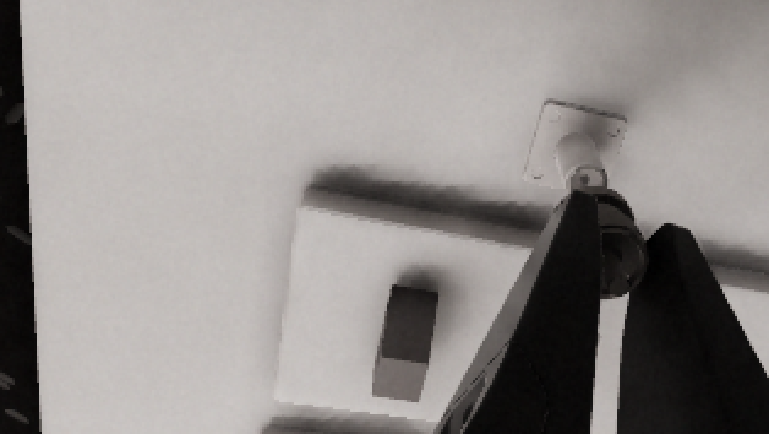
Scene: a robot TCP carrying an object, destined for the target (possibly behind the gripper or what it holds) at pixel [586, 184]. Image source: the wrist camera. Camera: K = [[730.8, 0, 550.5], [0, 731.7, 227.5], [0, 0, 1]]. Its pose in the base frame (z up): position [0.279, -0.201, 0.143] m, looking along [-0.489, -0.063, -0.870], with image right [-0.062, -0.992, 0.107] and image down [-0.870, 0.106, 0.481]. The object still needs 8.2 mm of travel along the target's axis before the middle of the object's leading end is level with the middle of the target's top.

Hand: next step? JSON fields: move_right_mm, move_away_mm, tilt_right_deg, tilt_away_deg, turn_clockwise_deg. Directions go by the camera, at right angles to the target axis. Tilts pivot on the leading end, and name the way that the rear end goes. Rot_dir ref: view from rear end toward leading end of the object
{"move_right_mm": 1.4, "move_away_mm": -3.4, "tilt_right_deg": -3, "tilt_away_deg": 2, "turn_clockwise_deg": 0}

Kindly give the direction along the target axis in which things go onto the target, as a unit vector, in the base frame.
[0.00, 0.00, -1.00]

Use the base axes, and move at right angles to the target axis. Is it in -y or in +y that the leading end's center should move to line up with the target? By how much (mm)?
0.5 mm -y

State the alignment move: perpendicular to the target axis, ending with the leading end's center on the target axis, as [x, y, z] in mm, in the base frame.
[3.6, -0.5, 0.0]

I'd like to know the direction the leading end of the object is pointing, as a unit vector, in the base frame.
[-0.04, 0.04, -1.00]

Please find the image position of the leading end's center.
x=591, y=223

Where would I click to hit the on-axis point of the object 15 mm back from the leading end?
x=609, y=264

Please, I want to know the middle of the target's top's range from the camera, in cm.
13.4 cm

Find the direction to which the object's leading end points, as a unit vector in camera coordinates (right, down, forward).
[-0.14, -0.44, 0.89]

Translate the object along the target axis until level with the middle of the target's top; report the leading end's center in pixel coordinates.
x=584, y=202

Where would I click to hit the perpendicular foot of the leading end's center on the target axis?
x=593, y=204
